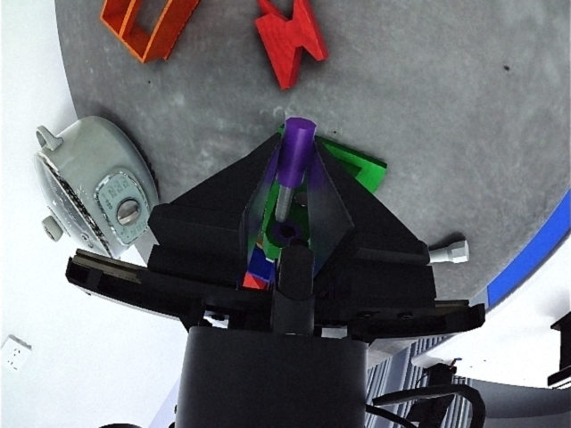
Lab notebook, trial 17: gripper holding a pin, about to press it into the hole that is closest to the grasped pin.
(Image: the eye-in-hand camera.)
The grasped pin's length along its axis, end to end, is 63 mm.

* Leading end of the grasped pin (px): (280, 219)
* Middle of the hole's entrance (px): (287, 231)
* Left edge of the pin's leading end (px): (275, 218)
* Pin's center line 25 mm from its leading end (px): (287, 186)
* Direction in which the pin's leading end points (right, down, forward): [-0.17, 0.74, 0.66]
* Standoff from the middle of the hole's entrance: 1.9 mm
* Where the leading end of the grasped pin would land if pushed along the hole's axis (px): (280, 221)
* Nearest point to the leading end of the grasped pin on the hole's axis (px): (287, 229)
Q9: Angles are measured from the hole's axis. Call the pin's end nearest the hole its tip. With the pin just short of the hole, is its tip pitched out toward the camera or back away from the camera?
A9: Out toward the camera
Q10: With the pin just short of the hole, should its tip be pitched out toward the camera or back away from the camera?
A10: Back away from the camera
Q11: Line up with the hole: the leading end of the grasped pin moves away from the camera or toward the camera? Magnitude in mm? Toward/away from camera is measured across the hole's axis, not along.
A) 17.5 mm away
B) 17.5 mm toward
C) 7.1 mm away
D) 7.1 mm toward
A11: D
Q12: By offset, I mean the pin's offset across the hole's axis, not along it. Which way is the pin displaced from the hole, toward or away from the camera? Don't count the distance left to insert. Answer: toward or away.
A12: away
